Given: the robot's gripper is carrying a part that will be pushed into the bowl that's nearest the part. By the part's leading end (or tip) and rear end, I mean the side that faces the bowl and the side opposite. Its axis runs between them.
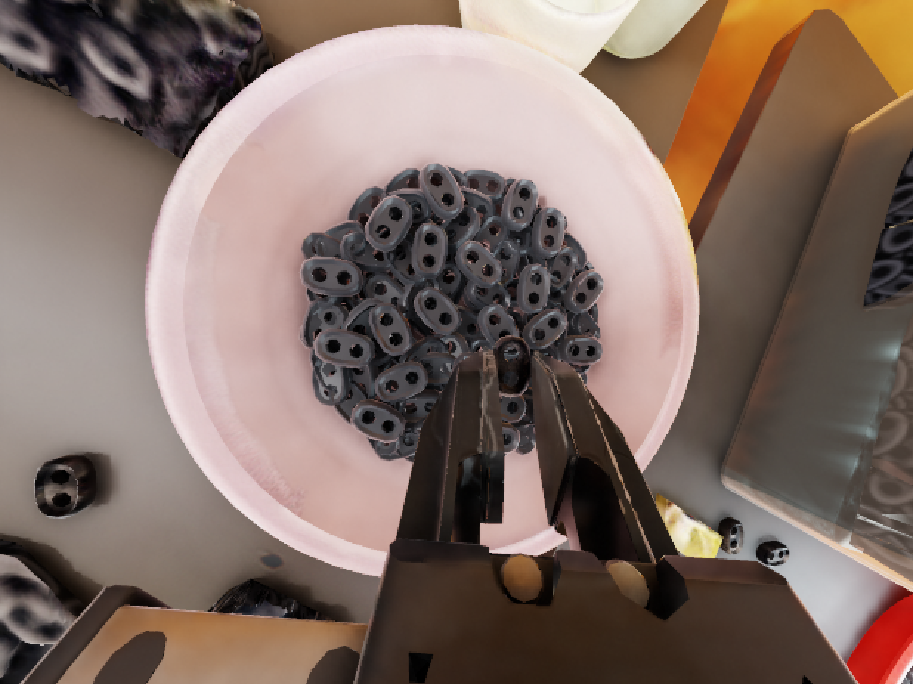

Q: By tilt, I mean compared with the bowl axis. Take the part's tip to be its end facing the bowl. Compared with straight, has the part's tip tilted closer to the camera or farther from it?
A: Farther from the camera.
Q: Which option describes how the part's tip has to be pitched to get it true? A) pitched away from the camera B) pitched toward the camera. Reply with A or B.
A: B
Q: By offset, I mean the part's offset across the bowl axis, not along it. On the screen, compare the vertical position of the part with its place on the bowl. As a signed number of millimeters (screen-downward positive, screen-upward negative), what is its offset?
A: +16.7 mm
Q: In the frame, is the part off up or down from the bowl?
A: down
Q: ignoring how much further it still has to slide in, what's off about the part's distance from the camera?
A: it's too far
